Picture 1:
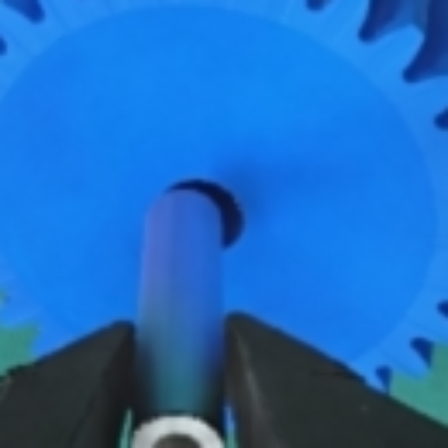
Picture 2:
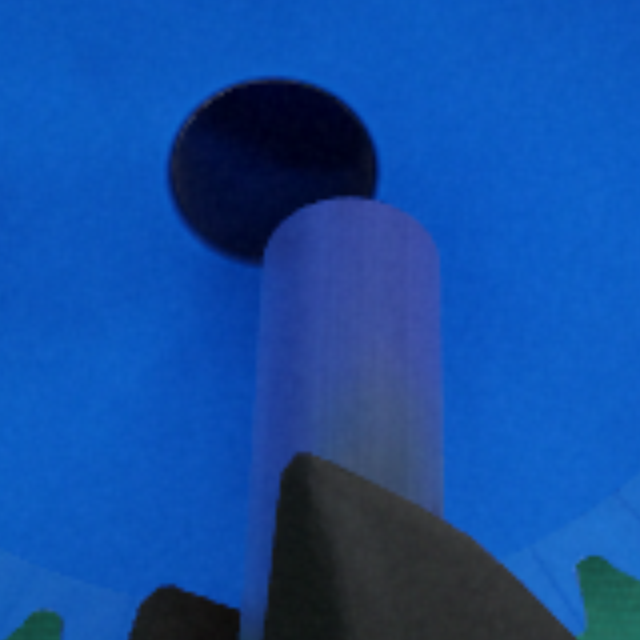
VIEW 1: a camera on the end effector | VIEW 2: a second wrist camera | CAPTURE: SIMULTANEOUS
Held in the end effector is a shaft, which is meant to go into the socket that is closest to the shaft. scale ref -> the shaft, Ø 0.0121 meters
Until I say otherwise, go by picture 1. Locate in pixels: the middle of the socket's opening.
[200, 217]
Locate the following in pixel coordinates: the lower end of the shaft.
[183, 220]
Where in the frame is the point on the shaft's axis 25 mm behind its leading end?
[181, 313]
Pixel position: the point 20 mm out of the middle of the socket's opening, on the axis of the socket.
[175, 288]
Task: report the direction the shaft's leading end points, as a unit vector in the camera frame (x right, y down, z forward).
[0.06, -0.53, 0.84]
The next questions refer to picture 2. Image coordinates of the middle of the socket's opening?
[273, 174]
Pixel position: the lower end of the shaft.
[351, 263]
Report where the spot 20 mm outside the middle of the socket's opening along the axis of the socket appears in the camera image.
[281, 317]
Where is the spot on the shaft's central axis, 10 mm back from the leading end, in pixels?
[349, 361]
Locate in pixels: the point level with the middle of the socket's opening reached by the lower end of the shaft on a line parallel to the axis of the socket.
[345, 200]
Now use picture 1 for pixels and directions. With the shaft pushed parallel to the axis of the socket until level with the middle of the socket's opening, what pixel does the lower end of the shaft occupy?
[195, 189]
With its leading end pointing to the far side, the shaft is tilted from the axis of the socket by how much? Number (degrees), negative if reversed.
6
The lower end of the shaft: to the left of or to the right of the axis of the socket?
Left
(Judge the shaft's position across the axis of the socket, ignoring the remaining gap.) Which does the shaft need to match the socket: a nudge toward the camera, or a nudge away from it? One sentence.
It needs a nudge away from the camera.
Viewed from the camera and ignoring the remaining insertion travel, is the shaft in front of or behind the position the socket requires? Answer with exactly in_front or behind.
in_front
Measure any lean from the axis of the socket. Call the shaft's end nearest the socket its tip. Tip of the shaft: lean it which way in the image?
Right
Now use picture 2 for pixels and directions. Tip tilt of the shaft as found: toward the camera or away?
As found, the tip is tilted 10° toward the camera.
